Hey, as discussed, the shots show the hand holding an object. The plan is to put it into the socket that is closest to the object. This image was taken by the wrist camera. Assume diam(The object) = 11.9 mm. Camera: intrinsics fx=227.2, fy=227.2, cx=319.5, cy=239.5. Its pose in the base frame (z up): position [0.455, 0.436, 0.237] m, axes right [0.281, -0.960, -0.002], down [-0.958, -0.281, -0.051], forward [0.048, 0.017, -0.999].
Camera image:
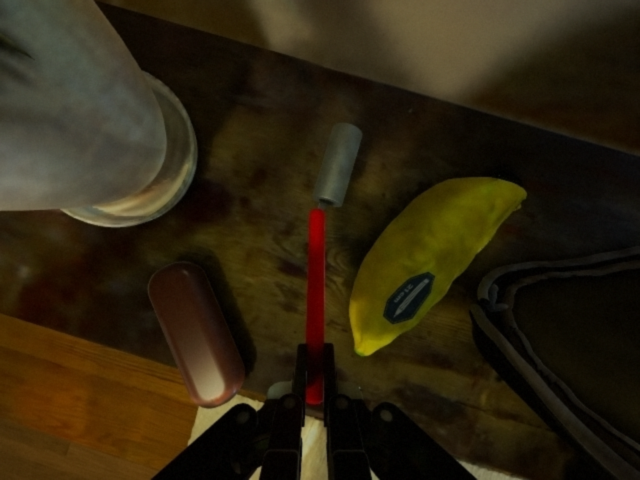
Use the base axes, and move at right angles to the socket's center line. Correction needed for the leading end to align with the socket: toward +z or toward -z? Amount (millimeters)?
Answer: Unclear from this view: probably between 9 mm -z and 7 mm +z. A closer look or another angle would help.
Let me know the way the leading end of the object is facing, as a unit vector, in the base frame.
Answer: [0.92, 0.26, -0.28]
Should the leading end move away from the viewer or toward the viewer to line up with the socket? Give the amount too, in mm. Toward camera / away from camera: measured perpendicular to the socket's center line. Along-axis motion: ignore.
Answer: Can't tell exactly from this view: somewhere between 2 mm away and 17 mm away. A closer look or another angle would help.
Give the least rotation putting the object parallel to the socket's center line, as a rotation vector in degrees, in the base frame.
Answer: [0, -17, -15]
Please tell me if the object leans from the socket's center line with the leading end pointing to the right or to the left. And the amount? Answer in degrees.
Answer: 14 degrees left
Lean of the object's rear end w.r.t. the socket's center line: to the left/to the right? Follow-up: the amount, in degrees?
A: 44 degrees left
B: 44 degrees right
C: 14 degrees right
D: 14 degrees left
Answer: C
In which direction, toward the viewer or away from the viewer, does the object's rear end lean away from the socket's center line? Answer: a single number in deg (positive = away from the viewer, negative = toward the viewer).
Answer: -18
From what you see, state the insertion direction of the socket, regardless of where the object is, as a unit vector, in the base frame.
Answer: [1.00, 0.00, 0.00]
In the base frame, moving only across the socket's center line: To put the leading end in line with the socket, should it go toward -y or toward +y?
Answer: -y
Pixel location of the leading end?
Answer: [317, 211]
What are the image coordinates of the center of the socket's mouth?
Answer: [326, 201]
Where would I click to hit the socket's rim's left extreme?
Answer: [318, 199]
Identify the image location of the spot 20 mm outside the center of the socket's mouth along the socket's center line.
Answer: [319, 225]
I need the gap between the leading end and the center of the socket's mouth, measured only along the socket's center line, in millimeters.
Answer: 10
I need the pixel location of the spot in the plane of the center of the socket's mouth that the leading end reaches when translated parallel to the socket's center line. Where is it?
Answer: [320, 198]
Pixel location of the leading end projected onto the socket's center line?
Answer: [323, 213]
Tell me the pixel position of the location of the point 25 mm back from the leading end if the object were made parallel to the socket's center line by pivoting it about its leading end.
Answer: [308, 241]
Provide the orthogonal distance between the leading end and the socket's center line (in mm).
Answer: 7
